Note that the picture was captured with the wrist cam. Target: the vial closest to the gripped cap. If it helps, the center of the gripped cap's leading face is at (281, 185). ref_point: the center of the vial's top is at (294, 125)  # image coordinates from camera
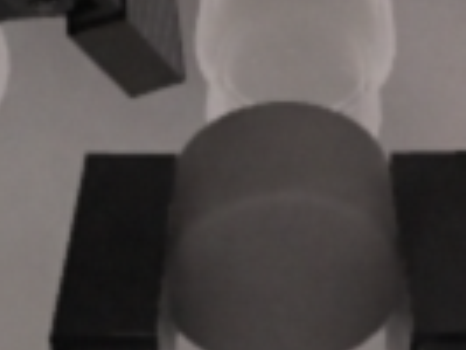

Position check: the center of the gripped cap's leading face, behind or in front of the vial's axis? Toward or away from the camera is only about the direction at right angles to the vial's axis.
Behind
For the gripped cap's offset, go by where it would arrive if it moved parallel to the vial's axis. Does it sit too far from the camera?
Yes.
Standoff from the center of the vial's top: 2.7 mm
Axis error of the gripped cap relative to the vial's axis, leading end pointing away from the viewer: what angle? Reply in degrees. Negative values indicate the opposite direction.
-4
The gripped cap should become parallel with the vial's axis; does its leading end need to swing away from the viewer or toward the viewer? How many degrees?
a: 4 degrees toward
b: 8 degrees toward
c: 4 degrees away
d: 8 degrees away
c
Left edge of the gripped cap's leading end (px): (168, 185)
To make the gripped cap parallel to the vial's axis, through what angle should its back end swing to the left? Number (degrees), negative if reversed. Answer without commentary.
+1
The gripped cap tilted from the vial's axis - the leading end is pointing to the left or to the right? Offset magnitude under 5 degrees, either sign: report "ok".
ok
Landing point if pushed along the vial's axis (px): (281, 166)
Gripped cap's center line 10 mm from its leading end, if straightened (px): (278, 263)
